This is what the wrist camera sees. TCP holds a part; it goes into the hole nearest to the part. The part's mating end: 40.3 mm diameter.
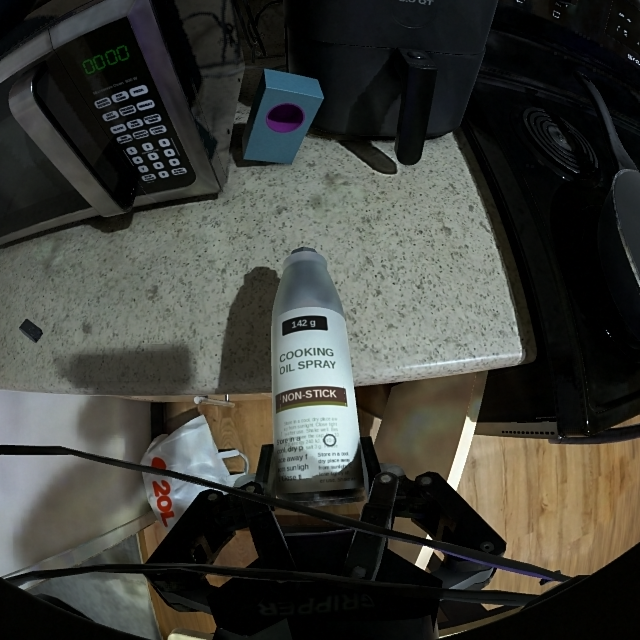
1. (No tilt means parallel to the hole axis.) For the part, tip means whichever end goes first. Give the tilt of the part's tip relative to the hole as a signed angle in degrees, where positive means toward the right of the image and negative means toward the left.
+4.1°
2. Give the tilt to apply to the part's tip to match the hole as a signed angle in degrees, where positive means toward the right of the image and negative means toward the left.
-4.1°
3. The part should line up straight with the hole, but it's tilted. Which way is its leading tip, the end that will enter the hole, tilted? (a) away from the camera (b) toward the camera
a
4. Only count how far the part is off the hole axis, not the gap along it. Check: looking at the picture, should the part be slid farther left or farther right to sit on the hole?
Farther right
